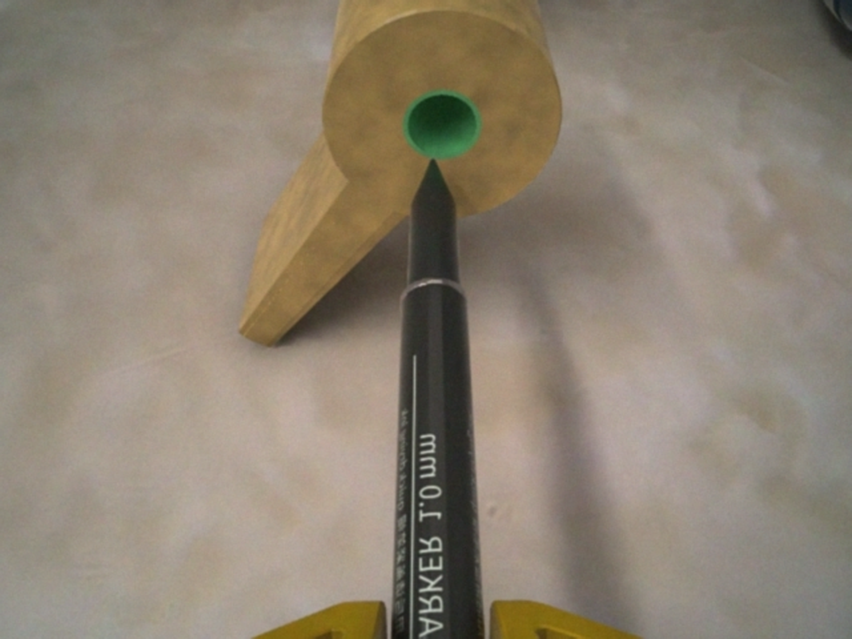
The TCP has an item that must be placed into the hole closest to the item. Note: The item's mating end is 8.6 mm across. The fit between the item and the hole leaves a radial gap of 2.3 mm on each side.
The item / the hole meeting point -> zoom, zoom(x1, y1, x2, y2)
zoom(310, 50, 520, 260)
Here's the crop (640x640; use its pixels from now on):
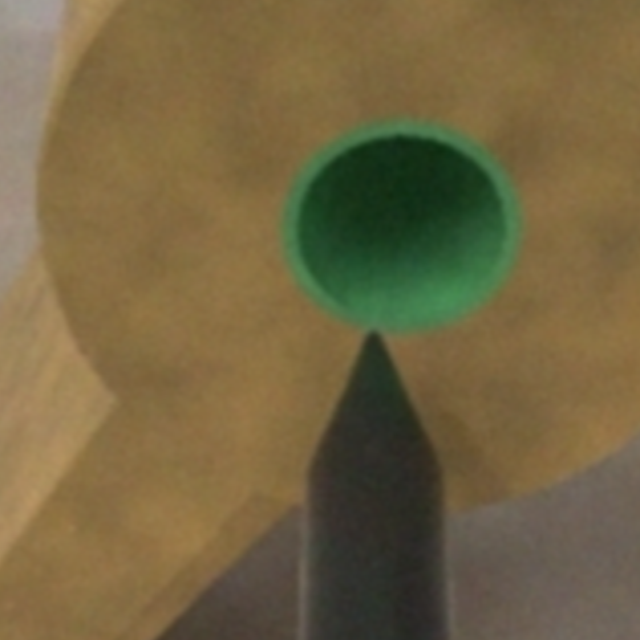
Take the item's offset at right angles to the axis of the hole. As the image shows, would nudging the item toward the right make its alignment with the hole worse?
No
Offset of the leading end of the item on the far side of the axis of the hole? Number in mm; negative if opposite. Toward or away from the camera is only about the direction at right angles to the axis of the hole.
5.5
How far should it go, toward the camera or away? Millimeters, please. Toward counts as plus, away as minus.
+5.5 mm
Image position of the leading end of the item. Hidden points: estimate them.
(373, 331)
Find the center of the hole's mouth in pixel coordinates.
(401, 230)
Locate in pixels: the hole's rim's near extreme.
(398, 134)
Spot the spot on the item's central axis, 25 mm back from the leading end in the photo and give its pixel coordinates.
(375, 583)
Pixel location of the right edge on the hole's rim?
(506, 226)
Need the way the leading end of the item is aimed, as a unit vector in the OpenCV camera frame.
[0.00, -0.71, 0.70]
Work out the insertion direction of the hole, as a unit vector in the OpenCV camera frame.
[-0.01, -0.71, 0.70]
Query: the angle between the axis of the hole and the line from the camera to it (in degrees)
31.4 degrees
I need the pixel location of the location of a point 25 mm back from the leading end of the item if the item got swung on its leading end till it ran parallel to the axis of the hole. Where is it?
(379, 581)
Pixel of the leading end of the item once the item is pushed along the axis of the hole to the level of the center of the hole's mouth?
(373, 306)
